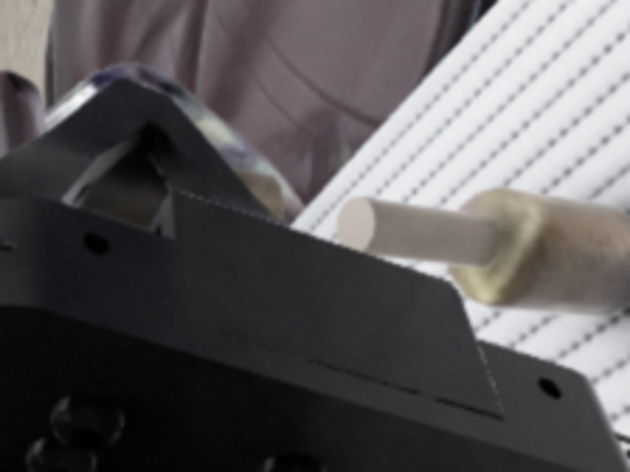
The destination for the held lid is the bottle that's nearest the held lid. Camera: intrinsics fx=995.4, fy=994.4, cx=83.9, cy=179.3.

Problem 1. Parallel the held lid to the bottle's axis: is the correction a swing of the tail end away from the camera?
No
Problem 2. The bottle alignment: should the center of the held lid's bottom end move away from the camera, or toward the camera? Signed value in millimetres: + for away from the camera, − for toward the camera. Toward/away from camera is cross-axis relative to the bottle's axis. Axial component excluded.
4.8
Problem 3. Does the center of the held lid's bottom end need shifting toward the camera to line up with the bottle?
No
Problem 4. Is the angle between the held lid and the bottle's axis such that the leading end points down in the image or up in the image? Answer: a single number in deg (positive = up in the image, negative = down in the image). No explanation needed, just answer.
-4.7
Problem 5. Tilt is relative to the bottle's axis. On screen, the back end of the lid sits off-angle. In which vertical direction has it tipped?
Up
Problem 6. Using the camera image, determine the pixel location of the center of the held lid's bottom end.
[263, 215]
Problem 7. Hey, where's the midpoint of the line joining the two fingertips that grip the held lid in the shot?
[119, 143]
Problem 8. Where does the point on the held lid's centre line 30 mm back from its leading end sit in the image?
[118, 183]
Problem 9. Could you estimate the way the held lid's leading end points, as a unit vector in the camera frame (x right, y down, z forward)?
[0.92, 0.20, 0.32]
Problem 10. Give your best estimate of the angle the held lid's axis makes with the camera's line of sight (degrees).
60.7 deg
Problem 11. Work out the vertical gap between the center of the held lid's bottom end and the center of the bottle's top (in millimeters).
25.7 mm
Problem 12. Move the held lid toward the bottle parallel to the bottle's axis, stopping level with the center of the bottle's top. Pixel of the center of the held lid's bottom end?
[370, 228]
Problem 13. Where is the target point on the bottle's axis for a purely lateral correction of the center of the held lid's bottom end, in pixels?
[249, 211]
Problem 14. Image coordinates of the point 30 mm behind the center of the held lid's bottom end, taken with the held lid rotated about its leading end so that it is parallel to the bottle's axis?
[122, 197]
